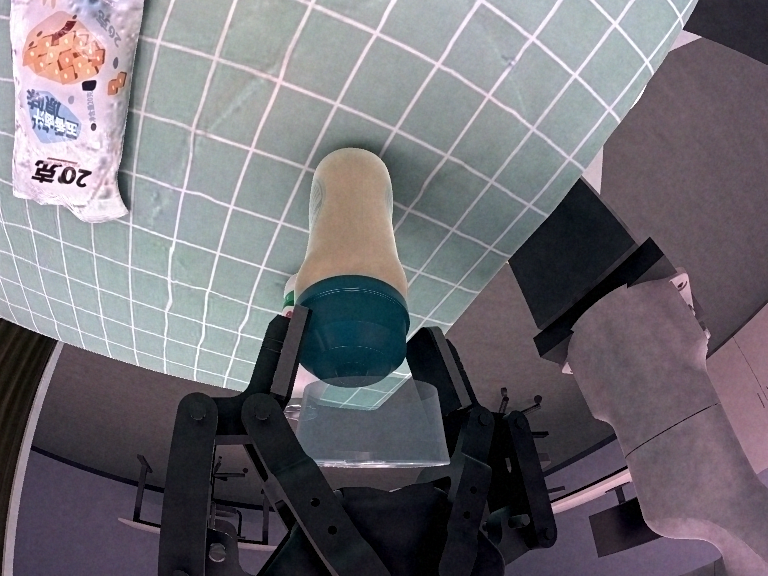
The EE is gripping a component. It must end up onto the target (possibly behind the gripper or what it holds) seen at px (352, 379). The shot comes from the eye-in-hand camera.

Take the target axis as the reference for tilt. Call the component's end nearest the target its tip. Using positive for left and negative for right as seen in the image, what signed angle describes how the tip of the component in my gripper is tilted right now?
-3.6°
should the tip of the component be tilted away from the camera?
yes
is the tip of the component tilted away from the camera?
no
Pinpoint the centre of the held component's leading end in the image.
(370, 393)
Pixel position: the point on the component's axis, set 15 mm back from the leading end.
(370, 434)
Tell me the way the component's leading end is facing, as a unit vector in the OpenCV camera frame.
[-0.01, -0.87, 0.49]
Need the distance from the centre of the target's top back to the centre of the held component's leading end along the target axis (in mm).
6.4
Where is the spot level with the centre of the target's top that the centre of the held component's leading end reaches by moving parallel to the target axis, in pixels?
(369, 378)
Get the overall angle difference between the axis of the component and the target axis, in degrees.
15.2
